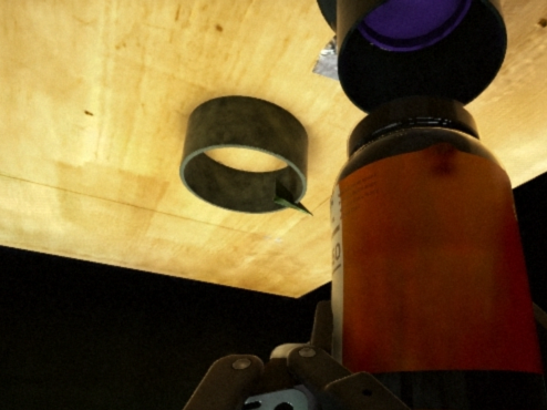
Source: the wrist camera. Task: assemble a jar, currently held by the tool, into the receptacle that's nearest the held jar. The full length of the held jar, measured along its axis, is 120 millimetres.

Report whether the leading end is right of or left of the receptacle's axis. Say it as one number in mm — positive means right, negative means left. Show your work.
Leading end at (411, 142), receptacle at (419, 67)
Gap along the axis ≈ 48.0 mm
Pushed straight in, it lands at (404, 59)
Its miss has a component of 13.9 px left
Scale that way ≈ 2.15 px/mm
Offset = 13.9 / 2.15 = 6.5 mm
Answer: -6.5
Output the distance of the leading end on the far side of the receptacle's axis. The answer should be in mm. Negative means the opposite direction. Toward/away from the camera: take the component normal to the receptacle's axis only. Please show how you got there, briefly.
Leading end at (411, 142), receptacle at (419, 67)
Gap along the axis ≈ 48.0 mm
Pushed straight in, it lands at (404, 59)
Its miss has a component of 10.3 px toward the camera
Scale that way ≈ 1.67 px/mm
Offset = 10.3 / 1.67 = 6.2 mm
Answer: -6.2
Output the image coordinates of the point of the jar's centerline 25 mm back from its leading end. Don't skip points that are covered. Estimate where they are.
(415, 193)
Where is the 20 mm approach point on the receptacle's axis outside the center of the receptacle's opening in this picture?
(422, 99)
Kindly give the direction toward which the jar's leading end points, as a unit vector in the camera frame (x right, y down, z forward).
[-0.01, -0.94, 0.35]
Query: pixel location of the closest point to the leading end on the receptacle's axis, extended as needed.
(426, 149)
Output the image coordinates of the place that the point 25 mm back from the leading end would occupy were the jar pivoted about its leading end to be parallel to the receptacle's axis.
(415, 192)
